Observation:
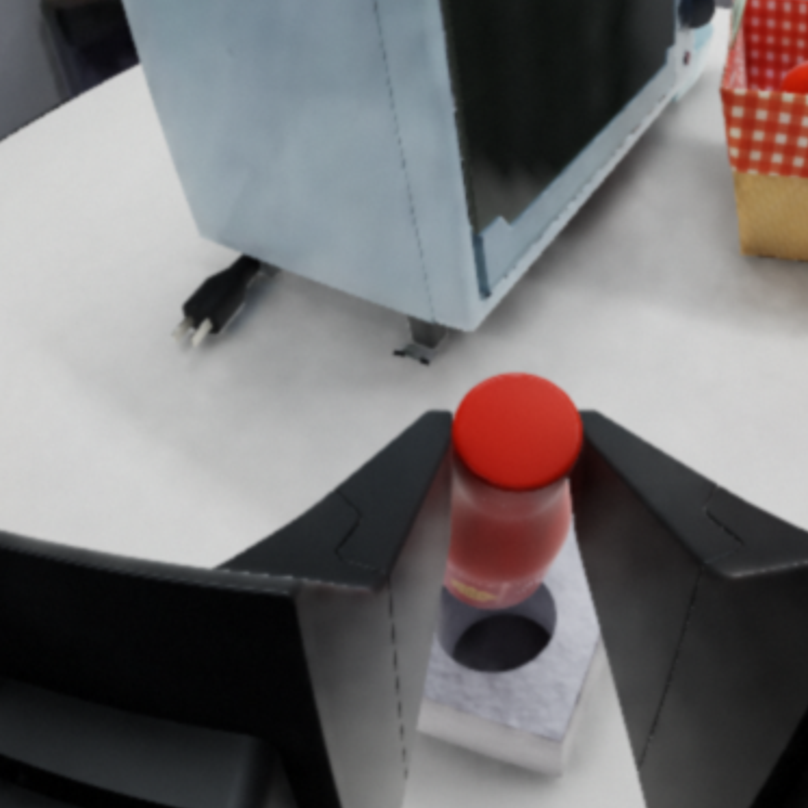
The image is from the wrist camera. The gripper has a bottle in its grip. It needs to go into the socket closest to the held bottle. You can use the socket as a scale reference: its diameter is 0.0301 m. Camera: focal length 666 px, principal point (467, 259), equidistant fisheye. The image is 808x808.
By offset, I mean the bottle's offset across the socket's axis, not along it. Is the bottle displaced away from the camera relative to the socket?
Yes
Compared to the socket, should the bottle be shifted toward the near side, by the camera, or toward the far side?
Toward the near side, 14.5 mm.
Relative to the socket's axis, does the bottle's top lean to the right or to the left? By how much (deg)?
5 degrees right
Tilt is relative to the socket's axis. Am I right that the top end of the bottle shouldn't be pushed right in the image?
Yes
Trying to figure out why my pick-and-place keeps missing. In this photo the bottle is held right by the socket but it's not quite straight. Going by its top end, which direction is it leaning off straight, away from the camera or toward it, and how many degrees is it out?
Toward the camera, 17°
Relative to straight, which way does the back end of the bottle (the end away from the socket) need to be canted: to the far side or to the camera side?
Far side
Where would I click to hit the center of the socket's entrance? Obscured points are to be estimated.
(494, 616)
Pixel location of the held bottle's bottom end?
(491, 557)
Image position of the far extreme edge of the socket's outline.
(484, 565)
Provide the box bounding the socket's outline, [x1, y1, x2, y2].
[433, 564, 556, 672]
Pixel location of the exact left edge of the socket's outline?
(433, 627)
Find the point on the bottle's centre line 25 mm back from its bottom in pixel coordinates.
(497, 533)
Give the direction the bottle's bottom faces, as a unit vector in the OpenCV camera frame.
[-0.01, 0.62, 0.78]
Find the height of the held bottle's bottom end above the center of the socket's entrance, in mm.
4.6
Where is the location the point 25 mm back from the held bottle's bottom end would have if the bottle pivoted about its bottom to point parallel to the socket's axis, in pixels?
(481, 505)
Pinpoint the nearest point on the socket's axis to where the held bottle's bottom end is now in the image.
(493, 609)
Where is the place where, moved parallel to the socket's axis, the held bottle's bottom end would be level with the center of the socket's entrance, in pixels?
(493, 566)
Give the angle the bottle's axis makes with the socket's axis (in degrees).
18
